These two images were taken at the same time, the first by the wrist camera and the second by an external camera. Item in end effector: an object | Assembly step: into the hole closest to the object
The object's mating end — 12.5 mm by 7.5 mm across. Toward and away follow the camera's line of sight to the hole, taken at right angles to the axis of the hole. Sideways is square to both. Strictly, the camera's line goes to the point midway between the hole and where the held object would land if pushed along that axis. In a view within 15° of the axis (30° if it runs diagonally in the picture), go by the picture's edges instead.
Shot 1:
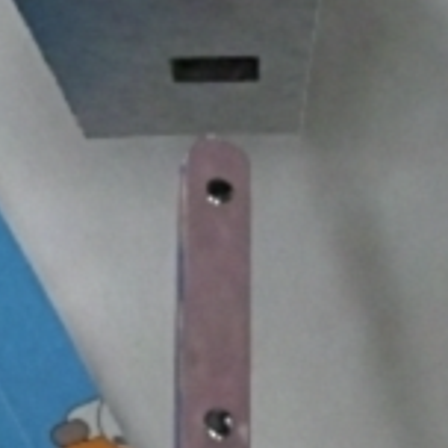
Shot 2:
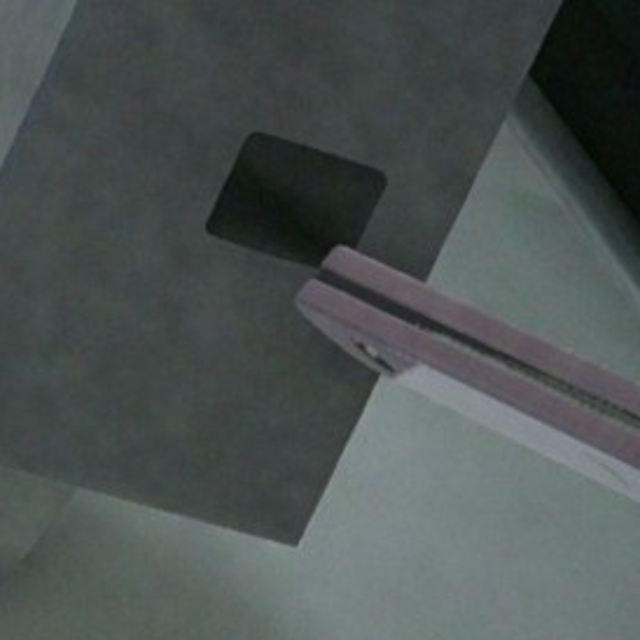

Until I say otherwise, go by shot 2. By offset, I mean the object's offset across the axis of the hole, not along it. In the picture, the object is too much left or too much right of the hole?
Too much left
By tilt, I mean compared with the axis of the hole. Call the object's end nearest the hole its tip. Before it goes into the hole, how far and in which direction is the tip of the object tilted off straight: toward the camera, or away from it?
5° away from the camera
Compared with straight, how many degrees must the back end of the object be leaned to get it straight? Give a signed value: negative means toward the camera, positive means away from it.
+5°
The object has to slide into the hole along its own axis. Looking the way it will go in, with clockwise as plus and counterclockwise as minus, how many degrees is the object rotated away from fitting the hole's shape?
+21°
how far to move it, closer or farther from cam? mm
closer, 1 mm
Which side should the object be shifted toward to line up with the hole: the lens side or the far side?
the lens side
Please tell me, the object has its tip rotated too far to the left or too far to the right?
Too far to the left.
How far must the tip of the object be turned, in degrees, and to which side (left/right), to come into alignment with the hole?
11 degrees, right
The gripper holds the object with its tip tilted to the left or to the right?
The tip is tilted to the left.
